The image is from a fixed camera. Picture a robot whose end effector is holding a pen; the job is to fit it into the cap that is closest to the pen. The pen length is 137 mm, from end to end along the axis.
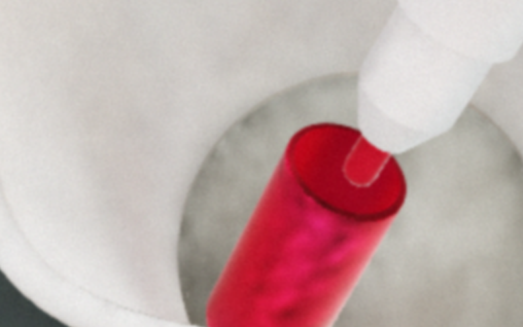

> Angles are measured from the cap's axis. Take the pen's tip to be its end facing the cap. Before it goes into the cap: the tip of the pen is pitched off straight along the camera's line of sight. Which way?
Toward the lens
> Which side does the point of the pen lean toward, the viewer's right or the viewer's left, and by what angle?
The viewer's left, 2.5°
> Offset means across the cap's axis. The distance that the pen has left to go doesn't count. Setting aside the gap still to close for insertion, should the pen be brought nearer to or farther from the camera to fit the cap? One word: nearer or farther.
farther
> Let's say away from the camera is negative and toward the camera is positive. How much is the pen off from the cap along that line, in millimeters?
+6 mm
